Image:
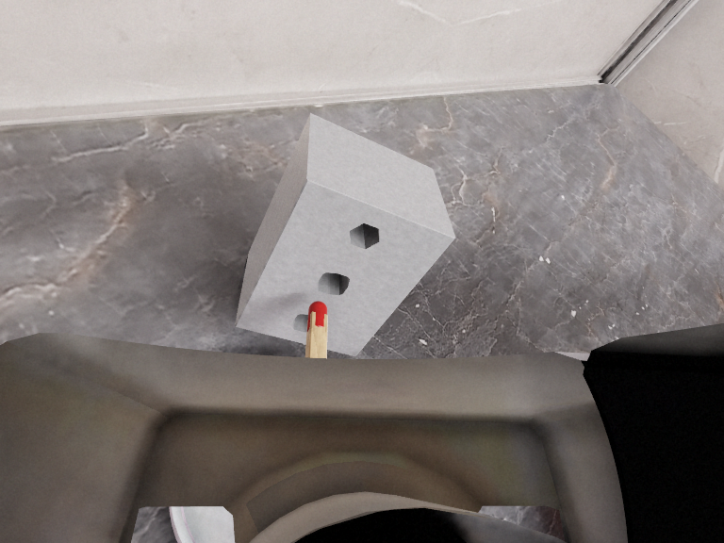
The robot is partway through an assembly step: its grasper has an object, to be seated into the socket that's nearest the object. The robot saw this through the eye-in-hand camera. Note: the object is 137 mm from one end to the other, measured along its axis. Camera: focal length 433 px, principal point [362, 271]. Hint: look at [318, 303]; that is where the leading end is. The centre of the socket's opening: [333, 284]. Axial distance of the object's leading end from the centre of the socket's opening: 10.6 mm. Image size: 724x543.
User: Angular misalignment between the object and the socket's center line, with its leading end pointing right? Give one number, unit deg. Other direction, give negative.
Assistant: 1.2
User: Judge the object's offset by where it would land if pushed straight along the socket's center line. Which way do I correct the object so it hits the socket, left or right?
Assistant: right
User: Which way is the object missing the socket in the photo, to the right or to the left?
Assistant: It's missing it to the left.
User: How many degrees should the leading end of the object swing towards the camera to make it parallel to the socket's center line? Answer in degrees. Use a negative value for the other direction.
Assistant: -0.8
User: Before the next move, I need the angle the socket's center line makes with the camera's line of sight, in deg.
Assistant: 46.0
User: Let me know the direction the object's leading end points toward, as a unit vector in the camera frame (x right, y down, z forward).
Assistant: [-0.04, -0.71, 0.71]
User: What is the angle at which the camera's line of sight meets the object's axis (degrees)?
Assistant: 49.3
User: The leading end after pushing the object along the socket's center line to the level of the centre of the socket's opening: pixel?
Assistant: [318, 283]
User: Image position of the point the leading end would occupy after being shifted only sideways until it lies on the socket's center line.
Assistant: [333, 303]
